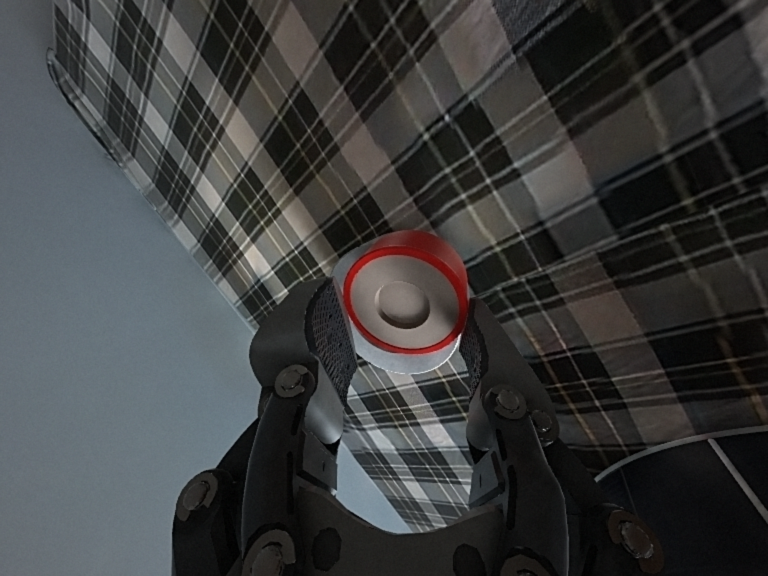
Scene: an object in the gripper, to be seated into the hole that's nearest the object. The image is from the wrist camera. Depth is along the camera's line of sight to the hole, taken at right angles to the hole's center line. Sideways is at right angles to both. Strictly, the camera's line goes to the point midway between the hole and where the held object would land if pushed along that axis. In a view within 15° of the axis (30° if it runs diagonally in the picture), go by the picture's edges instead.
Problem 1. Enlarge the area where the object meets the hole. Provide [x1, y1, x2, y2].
[290, 90, 600, 400]
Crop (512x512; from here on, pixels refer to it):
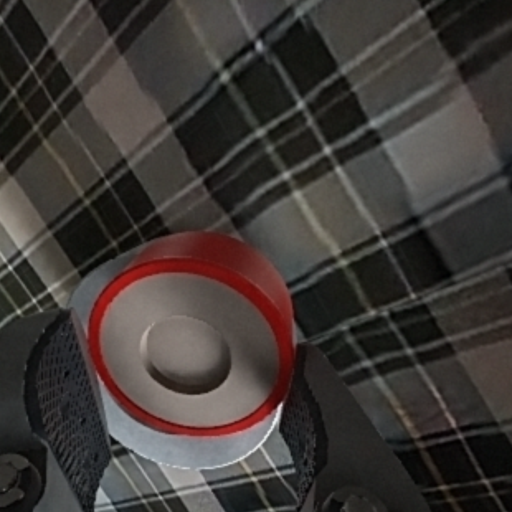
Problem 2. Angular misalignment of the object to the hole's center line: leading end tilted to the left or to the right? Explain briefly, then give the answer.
Leading end at [202, 314]
20 mm back along its center line: [187, 349]
If it were straight, that would be at [176, 342]
The difference has a component of 12.9 px to the right
At about 3.85 px/mm, that's 12.9 / 3.85 = 3.4 mm
Its back end leans asin(3.4 / 20) = 10° that way, so its leading end points to the left
Final answer: Left
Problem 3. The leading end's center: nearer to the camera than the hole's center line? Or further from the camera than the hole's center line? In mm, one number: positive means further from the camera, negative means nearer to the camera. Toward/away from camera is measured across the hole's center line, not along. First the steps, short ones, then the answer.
Leading end at [202, 314], hole at [158, 372]
Gap along the axis ≈ 4.4 mm
Pushed straight in, it lands at [206, 309]
Its miss has a component of 79.0 px nearer to the camera
Scale that way ≈ 2.5 px/mm
Offset = 79.0 / 2.5 = 31.6 mm
Final answer: -31.6
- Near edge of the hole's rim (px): [201, 324]
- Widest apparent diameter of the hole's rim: 151 px
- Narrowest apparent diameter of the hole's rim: 116 px
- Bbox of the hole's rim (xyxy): [95, 302, 232, 435]
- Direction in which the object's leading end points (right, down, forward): [0.28, -0.48, 0.83]
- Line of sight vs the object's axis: 30°
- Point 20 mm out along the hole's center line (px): [132, 403]
